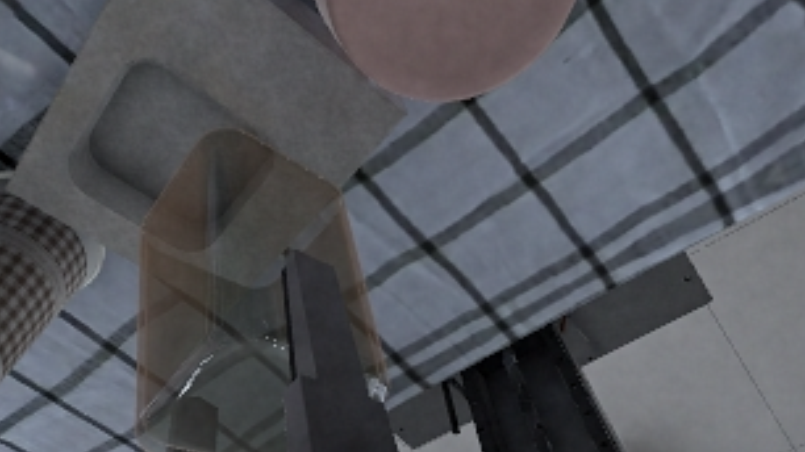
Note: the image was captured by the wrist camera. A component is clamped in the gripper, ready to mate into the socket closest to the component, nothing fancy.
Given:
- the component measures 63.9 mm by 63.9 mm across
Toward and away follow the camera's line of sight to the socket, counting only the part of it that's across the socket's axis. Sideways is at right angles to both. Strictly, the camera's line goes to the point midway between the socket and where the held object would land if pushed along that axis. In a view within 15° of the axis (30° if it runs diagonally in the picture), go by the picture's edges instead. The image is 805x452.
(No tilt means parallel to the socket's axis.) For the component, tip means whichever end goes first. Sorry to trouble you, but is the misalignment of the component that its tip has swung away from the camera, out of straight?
No

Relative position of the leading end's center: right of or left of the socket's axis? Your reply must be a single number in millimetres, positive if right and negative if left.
33.1

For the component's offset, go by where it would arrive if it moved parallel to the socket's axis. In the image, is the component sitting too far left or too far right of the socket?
Right

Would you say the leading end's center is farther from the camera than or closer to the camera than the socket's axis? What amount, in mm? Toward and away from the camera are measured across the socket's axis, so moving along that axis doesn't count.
4.9 mm farther

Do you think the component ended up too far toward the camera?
No

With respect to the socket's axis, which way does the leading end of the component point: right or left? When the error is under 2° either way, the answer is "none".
Left

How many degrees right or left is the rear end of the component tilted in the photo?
12° right.
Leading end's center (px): (243, 217)
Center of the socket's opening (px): (170, 164)
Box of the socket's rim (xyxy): [56, 42, 288, 262]
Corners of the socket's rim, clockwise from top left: (135, 42), (288, 152), (198, 262), (56, 177)
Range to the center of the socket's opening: 22.8 cm
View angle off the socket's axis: 28°
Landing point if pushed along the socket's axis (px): (246, 206)
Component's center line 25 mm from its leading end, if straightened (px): (234, 252)
